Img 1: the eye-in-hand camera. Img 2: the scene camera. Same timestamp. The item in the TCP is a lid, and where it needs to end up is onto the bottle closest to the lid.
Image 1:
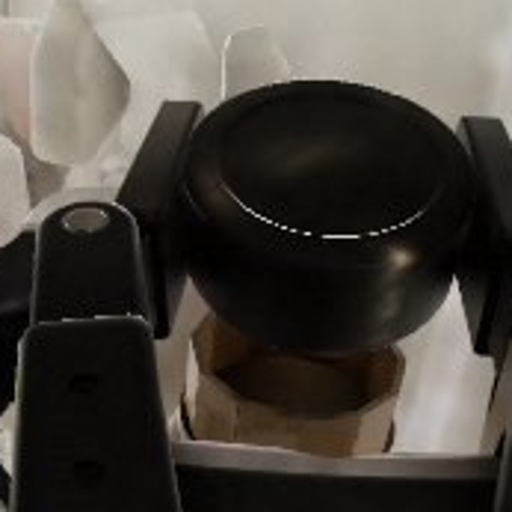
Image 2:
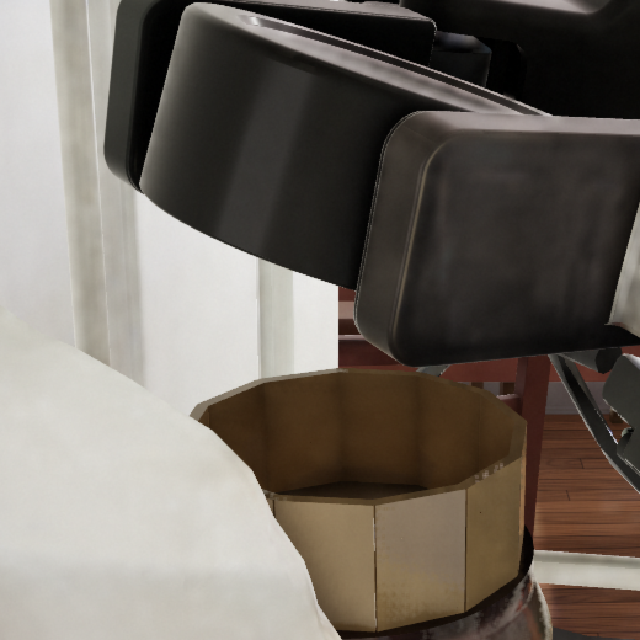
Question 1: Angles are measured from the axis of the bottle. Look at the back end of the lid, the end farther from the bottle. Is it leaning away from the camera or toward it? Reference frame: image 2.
Away

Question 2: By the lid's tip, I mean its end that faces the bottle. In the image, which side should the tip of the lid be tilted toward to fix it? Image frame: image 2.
Right

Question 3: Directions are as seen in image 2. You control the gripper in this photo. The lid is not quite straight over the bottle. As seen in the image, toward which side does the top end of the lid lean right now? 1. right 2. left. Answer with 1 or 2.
1

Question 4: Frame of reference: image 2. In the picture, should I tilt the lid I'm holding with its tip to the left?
No
